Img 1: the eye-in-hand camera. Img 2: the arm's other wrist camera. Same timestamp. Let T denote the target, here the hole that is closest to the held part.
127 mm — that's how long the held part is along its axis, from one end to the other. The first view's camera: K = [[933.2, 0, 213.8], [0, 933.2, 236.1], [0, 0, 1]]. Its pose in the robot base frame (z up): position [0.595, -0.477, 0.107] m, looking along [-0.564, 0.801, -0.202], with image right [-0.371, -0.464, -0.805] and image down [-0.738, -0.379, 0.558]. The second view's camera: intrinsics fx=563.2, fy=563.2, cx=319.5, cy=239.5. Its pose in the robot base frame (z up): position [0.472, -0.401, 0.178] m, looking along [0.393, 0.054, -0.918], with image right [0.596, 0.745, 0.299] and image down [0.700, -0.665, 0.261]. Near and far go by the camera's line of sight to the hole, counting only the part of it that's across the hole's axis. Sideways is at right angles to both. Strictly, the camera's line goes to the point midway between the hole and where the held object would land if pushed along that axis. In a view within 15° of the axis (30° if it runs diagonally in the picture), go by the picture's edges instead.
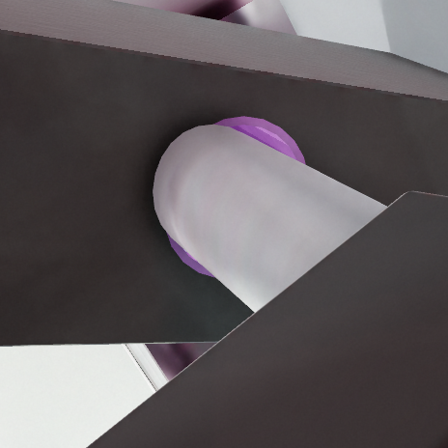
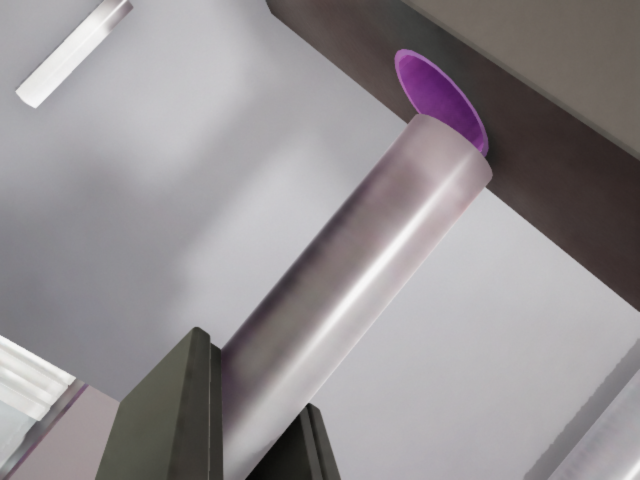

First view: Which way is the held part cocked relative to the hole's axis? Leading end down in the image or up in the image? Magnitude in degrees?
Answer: Down, 1°
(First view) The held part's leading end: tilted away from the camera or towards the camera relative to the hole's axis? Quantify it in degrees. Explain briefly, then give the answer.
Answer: If it were straight, the held part would be seen about 35° from end-on
It's seen about 26° from end-on
Its tail end leans 35 - 26 = 9° towards the camera, so its leading end points away from the camera
So: Away, 9°
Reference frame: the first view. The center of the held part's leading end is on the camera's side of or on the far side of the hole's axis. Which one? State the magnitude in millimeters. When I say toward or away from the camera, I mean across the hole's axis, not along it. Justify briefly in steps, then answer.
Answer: The first view: leading end at [211, 187], hole at [239, 200]
The second view: leading end at [456, 142], hole at [439, 106]
Let g be the gap along the axis, d the offset away from the first view's camera, and s the offset downward in the first view
s ≈ 1.1 mm
In the first view it looks -4.7 mm out along the axis: 0.6 g + 0.8 d = -4.7
In the second view it looks 2.2 mm out along the axis: 0.94 g + 0.02 d - 0.35 s = 2.2
Solving: g = 2.9 mm, d = -8.1 mm
So: Camera's side, 8.1 mm
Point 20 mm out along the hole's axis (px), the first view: [307, 248]
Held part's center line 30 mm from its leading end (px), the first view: [299, 248]
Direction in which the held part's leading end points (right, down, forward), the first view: [-0.37, -0.30, 0.88]
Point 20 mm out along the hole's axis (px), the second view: [368, 169]
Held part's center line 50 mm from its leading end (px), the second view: [301, 330]
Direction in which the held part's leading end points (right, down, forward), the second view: [0.64, -0.77, 0.04]
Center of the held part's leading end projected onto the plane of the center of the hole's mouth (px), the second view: [467, 133]
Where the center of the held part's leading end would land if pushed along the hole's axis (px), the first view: [202, 181]
